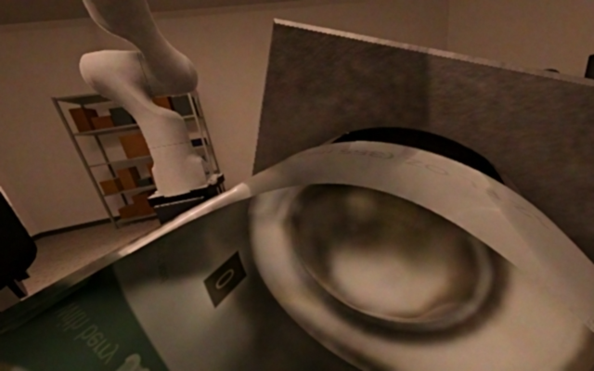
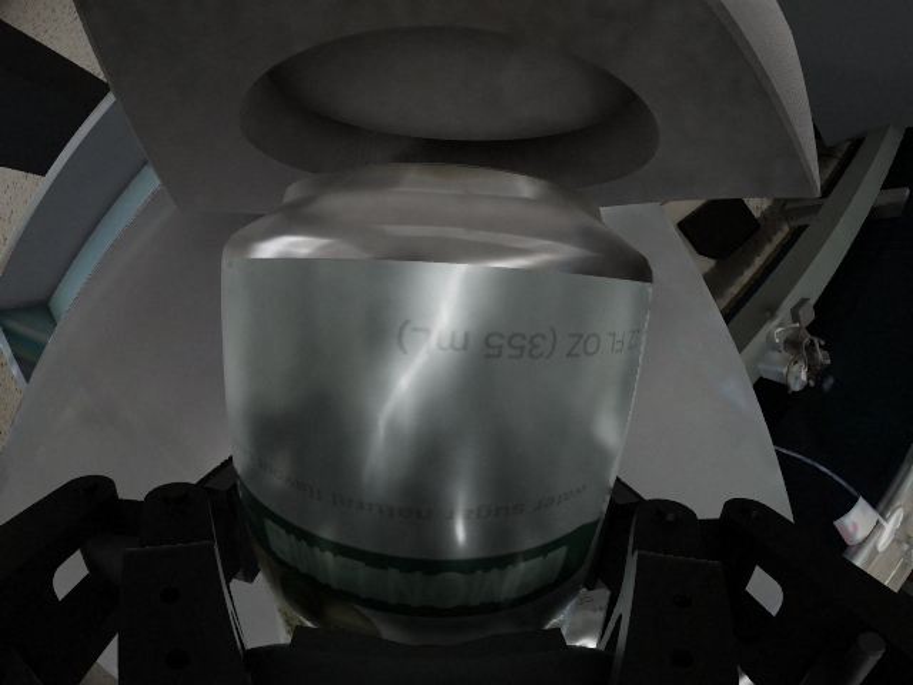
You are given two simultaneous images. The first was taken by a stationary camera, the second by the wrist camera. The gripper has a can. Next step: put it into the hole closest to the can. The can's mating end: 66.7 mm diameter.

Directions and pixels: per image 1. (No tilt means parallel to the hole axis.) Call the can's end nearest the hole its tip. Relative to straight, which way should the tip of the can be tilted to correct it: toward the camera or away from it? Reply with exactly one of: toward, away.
away
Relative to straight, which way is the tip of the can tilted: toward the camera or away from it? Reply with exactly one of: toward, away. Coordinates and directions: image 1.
toward
